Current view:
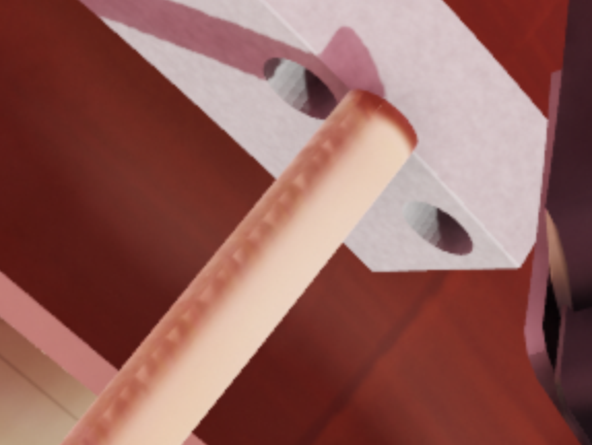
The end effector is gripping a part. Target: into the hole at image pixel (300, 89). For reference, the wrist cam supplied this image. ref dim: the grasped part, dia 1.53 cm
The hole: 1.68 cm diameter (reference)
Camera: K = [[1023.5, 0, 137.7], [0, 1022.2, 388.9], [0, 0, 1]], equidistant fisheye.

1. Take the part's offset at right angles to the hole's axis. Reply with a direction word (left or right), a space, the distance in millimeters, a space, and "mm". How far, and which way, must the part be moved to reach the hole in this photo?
left 15 mm
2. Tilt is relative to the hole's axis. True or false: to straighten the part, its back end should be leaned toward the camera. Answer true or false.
true
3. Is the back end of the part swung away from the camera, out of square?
Yes
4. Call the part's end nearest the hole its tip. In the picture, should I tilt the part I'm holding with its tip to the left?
Yes
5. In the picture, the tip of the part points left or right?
right
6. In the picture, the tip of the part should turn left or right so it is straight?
left
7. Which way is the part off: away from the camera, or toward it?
toward
